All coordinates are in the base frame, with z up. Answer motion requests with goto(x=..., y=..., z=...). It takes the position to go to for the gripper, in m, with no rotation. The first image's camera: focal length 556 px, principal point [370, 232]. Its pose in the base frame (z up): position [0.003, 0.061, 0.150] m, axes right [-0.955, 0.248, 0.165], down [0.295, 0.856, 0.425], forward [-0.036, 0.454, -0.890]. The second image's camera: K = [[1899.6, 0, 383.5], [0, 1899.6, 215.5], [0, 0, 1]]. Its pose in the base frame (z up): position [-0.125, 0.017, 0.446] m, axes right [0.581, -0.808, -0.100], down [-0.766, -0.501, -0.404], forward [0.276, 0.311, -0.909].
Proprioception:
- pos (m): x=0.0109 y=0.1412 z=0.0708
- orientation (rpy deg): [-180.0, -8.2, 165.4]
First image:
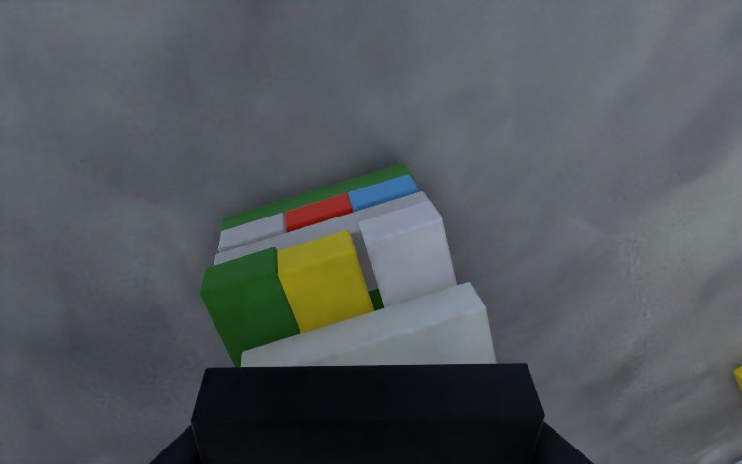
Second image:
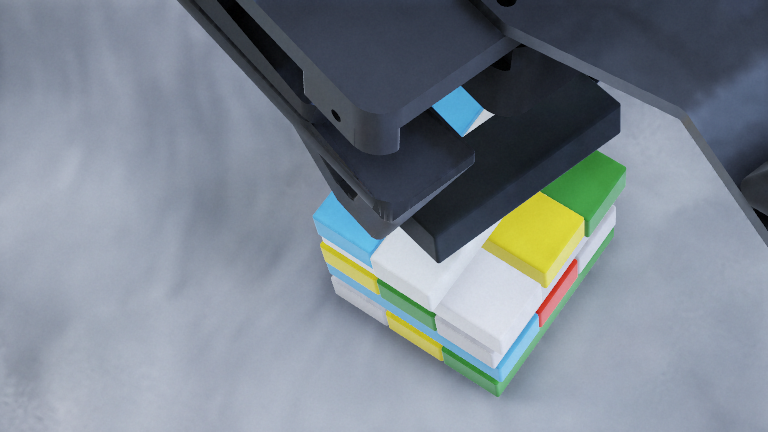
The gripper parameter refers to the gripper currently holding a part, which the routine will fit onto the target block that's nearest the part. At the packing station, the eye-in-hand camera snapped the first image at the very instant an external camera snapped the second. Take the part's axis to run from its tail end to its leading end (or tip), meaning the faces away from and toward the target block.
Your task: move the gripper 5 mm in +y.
goto(x=0.0109, y=0.1462, z=0.0708)
